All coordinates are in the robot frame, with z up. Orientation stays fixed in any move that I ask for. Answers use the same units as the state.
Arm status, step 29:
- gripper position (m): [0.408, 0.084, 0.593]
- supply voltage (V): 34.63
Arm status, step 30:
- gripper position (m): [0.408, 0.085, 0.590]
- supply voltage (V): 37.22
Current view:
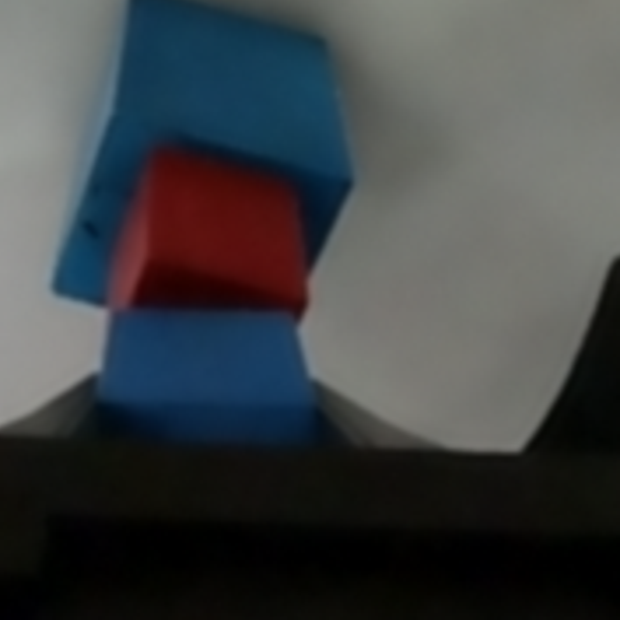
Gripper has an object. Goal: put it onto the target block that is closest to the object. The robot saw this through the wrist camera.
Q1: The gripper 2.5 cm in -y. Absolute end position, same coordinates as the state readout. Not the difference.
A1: [0.408, 0.060, 0.590]
